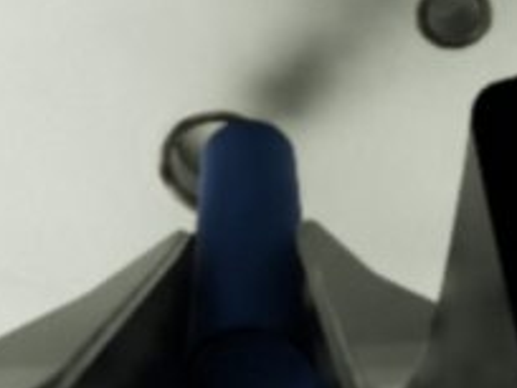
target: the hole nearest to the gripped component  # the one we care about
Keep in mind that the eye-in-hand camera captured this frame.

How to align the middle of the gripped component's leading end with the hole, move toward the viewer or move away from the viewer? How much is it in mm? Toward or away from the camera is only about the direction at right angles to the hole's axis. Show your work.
Leading end at [248, 159], hole at [218, 164]
Gap along the axis ≈ 11.5 mm
Pushed straight in, it lands at [248, 126]
Its miss has a component of 39.0 px toward the viewer
Scale that way ≈ 4.91 px/mm
Offset = 39.0 / 4.91 = 7.9 mm
Answer: Away, 7.9 mm
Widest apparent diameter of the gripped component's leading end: 94 px
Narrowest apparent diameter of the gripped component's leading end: 82 px
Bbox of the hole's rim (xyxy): [171, 121, 266, 205]
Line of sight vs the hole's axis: 31°
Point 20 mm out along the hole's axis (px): [214, 228]
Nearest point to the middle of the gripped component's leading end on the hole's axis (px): [216, 199]
